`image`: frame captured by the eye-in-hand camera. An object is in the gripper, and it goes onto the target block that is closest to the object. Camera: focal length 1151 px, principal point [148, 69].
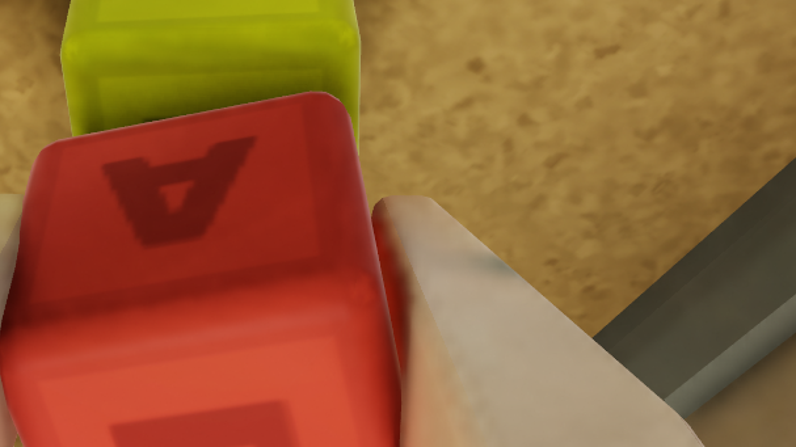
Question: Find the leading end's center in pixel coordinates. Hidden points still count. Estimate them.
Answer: [217, 232]
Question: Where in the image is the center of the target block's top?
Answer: [214, 161]
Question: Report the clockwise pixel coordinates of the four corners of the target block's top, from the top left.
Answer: [63, 53], [354, 40], [351, 259], [94, 266]
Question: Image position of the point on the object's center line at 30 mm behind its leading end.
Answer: [216, 430]
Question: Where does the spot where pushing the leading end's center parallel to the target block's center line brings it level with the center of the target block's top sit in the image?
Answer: [217, 183]
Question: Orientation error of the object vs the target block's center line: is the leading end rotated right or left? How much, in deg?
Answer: 0 deg
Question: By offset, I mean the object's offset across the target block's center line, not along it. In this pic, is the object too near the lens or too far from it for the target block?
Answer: Too far
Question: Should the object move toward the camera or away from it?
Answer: toward
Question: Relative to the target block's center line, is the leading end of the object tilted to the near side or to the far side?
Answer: far side
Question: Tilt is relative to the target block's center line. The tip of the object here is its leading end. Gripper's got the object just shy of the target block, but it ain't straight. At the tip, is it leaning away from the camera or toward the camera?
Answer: Away
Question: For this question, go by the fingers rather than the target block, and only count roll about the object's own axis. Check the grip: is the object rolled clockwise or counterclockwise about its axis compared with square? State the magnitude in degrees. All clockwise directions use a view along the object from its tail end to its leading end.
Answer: counterclockwise, 13 deg
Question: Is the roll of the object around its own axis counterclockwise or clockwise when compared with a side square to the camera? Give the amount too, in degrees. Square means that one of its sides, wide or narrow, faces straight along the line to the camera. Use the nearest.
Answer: counterclockwise, 13 deg
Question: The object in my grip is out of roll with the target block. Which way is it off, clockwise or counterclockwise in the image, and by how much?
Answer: Counterclockwise, by 10°.
